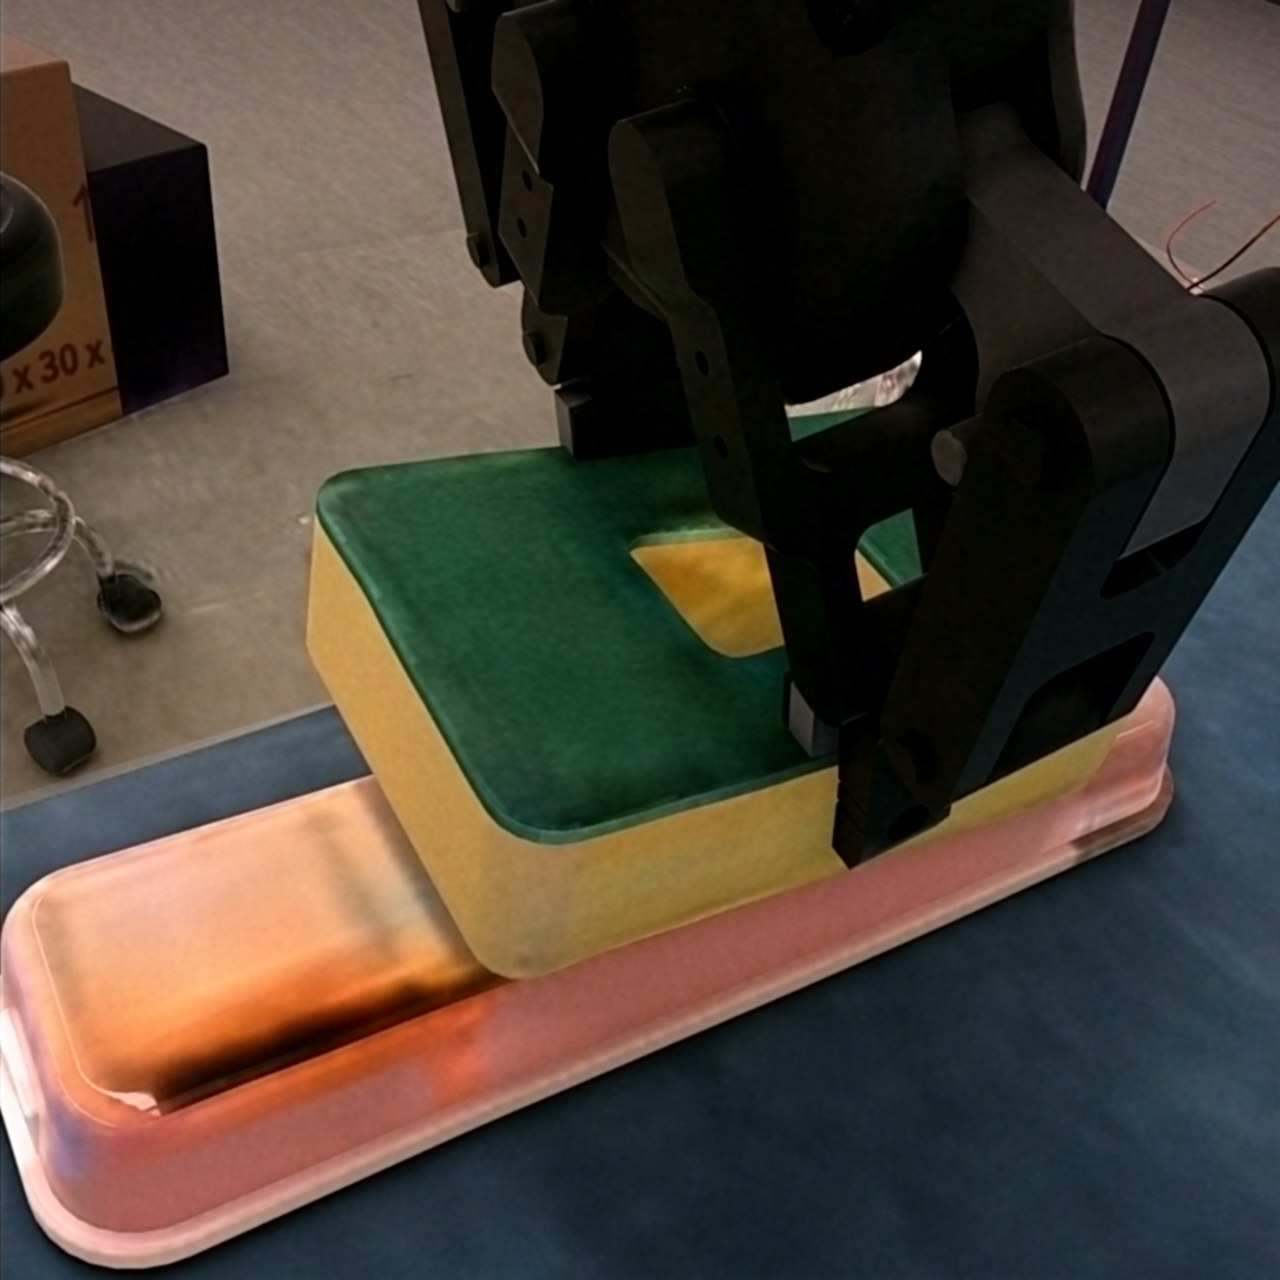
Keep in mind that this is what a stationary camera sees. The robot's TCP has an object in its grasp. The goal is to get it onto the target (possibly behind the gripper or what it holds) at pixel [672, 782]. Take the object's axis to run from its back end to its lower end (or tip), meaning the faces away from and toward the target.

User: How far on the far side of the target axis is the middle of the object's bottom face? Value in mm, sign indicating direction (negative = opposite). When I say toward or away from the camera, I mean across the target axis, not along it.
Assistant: 8.4

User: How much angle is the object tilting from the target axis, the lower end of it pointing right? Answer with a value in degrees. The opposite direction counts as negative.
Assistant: -6

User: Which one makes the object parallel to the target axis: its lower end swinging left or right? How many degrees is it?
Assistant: right, 6°

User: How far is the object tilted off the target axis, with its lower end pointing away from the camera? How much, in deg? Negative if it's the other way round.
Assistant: 1

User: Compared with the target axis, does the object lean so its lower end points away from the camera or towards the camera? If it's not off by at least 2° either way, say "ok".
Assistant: ok

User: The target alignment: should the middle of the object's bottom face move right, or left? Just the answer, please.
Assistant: left
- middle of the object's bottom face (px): (709, 712)
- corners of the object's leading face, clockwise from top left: (294, 634), (853, 526), (1105, 787), (487, 1000)
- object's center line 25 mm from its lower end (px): (749, 588)
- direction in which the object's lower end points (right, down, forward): [-0.20, 0.74, 0.64]
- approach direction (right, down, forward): [-0.09, 0.78, 0.62]
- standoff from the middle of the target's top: 7.9 mm
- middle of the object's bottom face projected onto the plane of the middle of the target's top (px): (703, 749)
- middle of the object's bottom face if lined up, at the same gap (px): (678, 744)
